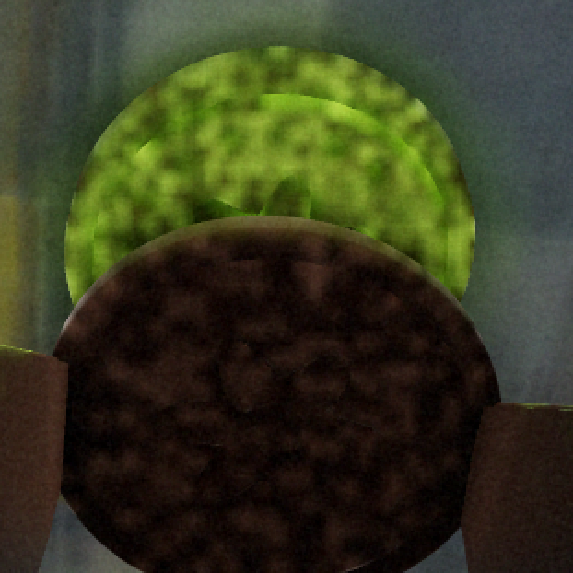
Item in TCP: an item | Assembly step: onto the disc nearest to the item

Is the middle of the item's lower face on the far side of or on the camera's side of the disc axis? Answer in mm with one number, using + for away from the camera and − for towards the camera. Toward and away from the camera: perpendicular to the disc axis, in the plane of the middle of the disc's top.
12
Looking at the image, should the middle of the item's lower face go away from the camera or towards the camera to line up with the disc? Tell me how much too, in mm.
towards, 12 mm
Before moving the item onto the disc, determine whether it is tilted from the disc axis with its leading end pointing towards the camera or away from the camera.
away
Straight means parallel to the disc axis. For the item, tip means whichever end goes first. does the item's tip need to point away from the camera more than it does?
no
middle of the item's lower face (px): (272, 404)
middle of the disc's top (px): (266, 268)
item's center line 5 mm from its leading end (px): (273, 428)
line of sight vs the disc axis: 34.2°
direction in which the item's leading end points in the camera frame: [-0.02, -0.34, 0.94]
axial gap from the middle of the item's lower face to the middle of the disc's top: 8 mm
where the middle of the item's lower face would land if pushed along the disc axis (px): (270, 358)
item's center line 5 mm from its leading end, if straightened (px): (273, 436)
